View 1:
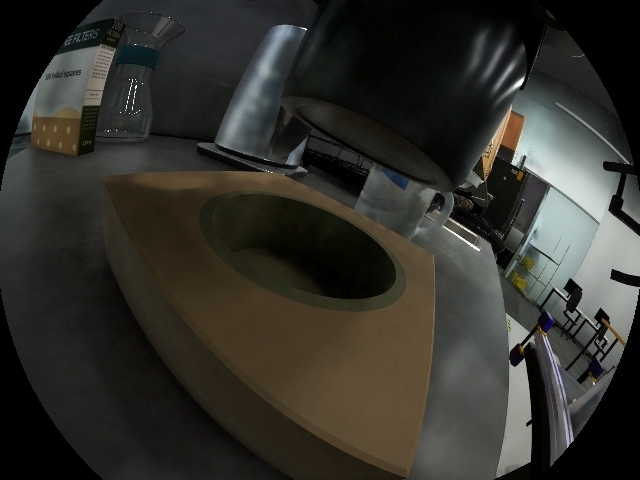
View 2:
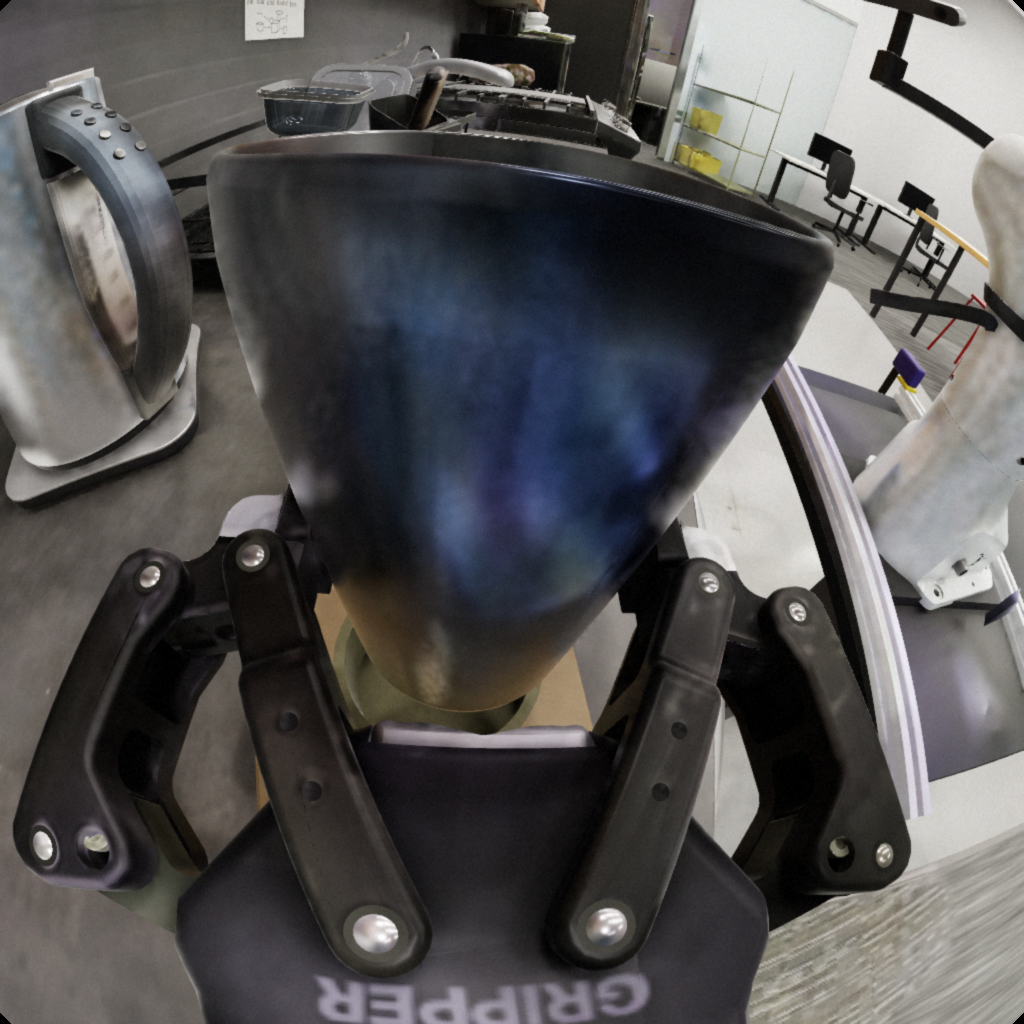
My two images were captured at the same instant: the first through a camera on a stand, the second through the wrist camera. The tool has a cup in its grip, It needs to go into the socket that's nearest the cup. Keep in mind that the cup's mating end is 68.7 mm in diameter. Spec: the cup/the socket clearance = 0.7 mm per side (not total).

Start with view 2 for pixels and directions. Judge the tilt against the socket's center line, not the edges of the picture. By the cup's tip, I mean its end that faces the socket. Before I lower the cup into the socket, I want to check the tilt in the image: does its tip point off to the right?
No

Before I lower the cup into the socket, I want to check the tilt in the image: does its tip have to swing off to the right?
Yes

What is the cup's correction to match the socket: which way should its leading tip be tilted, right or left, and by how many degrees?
Right, 1.7 degrees

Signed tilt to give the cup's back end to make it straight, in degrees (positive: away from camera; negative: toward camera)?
-7.6°

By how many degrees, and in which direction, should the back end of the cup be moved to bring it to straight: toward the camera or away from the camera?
7.6°, toward the camera

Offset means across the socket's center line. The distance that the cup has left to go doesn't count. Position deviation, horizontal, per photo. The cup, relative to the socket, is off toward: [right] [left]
Right

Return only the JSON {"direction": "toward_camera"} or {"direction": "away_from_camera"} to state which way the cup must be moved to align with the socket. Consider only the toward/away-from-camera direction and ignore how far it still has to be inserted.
{"direction": "away_from_camera"}
